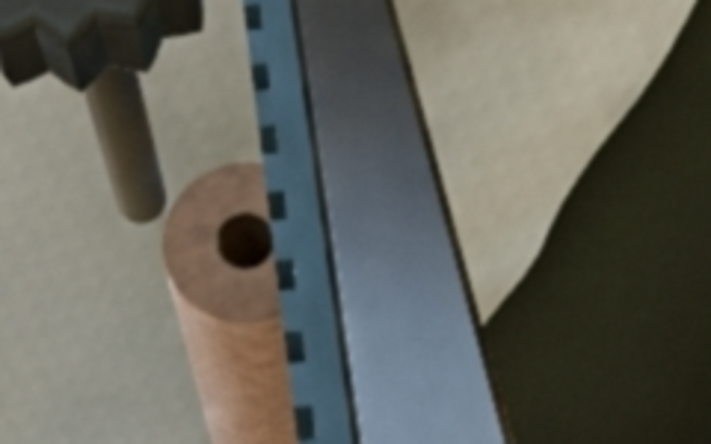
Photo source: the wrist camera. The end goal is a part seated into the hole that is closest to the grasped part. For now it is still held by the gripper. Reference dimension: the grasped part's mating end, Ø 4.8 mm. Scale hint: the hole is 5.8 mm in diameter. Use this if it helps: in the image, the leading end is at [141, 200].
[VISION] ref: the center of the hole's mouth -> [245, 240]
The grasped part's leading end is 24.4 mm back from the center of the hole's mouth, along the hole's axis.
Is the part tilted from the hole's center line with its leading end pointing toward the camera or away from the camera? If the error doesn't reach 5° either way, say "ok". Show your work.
Leading end at [141, 200]
30 mm back along its center line: [105, 63]
If it were straight, that would be at [100, 49]
The difference has a component of 14.8 px toward the camera
At about 10.92 px/mm, that's 14.8 / 10.92 = 1.4 mm
Its tail end leans asin(1.4 / 30) = 3° that way, so its leading end points away from the camera
=> ok

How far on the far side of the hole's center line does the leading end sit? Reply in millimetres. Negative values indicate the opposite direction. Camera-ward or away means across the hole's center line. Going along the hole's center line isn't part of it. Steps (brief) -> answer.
Leading end at [141, 200], hole at [245, 240]
Gap along the axis ≈ 24.4 mm
Pushed straight in, it lands at [168, 299]
Its miss has a component of 39.5 px toward the camera
Scale that way ≈ 9.4 px/mm
Offset = 39.5 / 9.4 = 4.2 mm
=> -4.2
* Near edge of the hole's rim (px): [252, 267]
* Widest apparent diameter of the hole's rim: 56 px
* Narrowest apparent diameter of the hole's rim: 54 px
